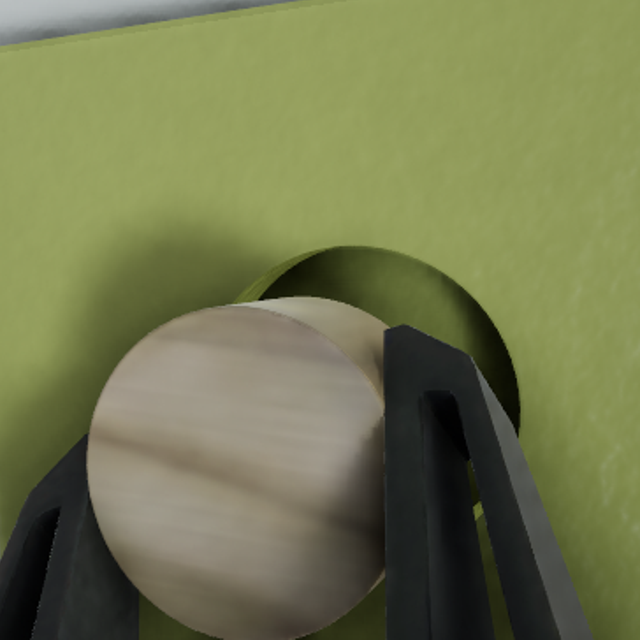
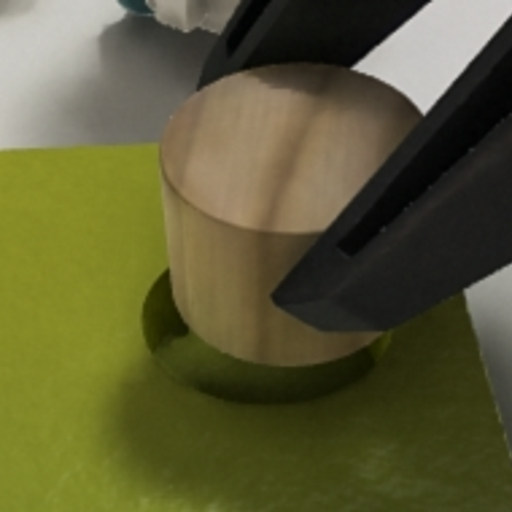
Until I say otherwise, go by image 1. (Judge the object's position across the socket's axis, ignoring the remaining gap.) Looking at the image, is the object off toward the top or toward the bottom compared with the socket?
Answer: It's off toward the bottom of the image.
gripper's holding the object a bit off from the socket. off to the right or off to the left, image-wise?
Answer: to the left
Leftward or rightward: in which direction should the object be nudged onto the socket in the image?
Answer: Rightward
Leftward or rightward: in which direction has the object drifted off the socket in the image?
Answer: Leftward
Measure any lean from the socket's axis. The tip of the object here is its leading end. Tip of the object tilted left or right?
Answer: Right
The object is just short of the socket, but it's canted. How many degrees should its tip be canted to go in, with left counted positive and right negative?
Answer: +5°
